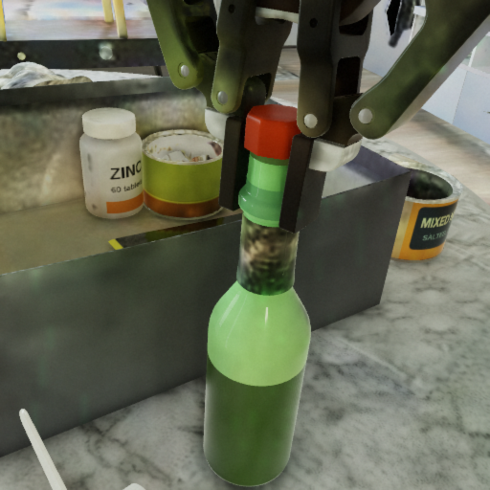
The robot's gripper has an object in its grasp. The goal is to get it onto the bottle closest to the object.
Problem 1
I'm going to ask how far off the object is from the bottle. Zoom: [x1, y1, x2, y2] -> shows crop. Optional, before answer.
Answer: [220, 80, 320, 180]
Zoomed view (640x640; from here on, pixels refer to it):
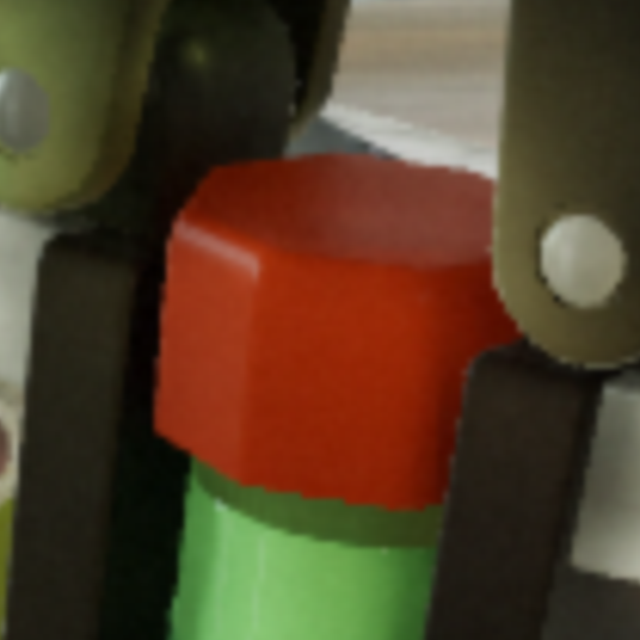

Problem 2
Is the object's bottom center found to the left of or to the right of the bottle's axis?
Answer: Left

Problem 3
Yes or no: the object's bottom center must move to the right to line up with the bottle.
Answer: Yes

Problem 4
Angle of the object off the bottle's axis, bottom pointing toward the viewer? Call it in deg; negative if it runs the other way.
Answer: 1.1

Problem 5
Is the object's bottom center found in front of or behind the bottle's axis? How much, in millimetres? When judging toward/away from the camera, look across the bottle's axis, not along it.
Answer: 1.4 mm in front
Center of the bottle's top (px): [371, 474]
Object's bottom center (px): [356, 430]
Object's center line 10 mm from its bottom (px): [373, 266]
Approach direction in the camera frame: [-0.07, 0.84, 0.53]
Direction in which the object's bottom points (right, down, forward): [-0.07, 0.85, 0.51]
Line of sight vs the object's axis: 69.6°
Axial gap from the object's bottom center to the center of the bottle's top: 3.2 mm
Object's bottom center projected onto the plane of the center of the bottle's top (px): [351, 481]
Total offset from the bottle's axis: 1.8 mm
